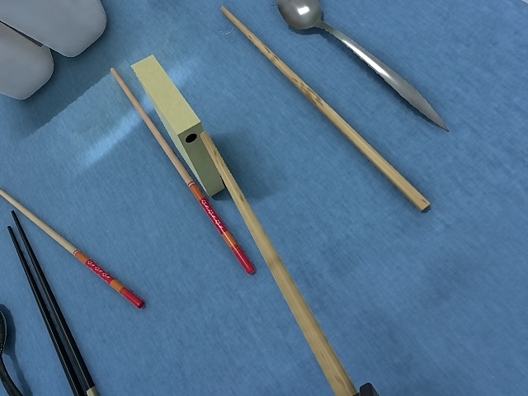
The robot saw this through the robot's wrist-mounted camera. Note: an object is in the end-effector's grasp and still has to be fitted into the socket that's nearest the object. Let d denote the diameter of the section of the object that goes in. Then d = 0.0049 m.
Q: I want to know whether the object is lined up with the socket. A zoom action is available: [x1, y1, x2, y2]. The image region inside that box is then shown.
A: [140, 80, 240, 180]
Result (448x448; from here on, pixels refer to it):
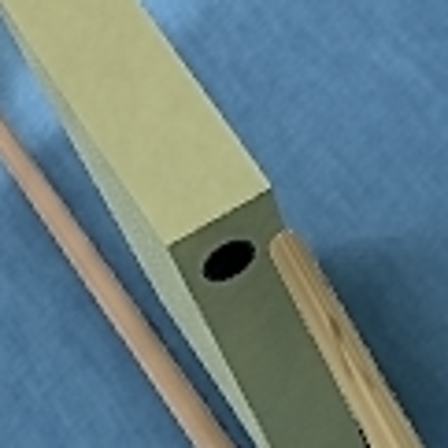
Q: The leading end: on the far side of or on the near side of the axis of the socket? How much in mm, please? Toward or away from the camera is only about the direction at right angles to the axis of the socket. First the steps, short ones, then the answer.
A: Leading end at (283, 241), socket at (229, 261)
Gap along the axis ≈ 7.8 mm
Pushed straight in, it lands at (249, 193)
Its miss has a component of 45.2 px to the near side
Scale that way ≈ 5.14 px/mm
Offset = 45.2 / 5.14 = 8.8 mm
Answer: near side, 8.8 mm
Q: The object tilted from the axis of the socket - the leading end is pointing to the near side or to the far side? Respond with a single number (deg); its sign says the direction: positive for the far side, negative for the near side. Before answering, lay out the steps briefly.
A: If it were straight, the object would be seen about 57° from end-on
It's seen about 49° from end-on
Its back end leans 57 - 49 = 8° to the near side, so its leading end points to the far side
Answer: 8
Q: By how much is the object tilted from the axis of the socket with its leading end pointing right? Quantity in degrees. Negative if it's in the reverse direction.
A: 5
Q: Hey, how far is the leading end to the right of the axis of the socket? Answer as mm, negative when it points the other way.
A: 6.4
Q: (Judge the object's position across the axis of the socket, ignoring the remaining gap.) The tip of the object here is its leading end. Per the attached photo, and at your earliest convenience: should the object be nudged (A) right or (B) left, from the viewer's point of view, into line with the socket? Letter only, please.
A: B
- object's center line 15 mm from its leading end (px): (336, 337)
